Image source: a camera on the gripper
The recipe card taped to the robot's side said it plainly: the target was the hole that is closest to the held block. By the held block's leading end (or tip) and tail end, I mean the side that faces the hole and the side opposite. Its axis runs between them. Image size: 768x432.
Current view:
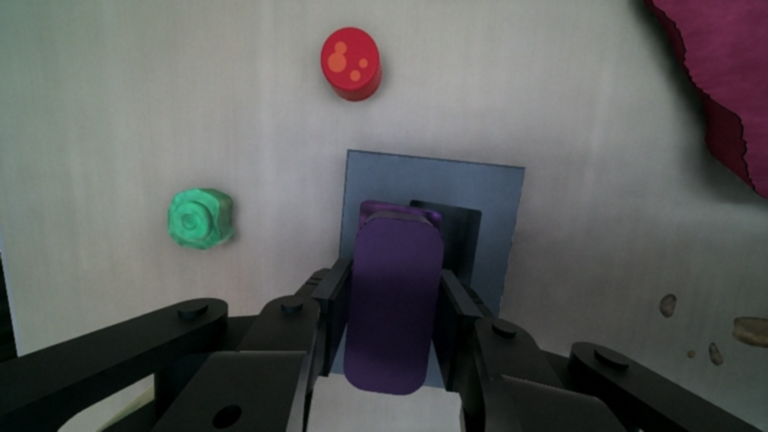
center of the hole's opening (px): [436, 273]
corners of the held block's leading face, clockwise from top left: [365, 199], [435, 207], [417, 341], [351, 333]
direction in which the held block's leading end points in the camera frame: [0.04, -0.12, 0.99]
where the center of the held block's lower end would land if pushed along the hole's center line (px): [392, 271]
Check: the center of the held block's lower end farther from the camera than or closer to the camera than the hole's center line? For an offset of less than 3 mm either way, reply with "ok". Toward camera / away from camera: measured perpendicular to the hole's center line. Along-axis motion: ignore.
closer
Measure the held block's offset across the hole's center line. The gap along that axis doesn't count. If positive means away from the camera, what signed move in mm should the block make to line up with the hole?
+5 mm
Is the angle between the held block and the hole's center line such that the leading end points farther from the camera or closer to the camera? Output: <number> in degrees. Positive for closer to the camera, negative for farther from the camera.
-0.3
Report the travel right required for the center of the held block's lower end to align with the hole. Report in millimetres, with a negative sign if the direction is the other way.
20
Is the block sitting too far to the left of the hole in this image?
Yes
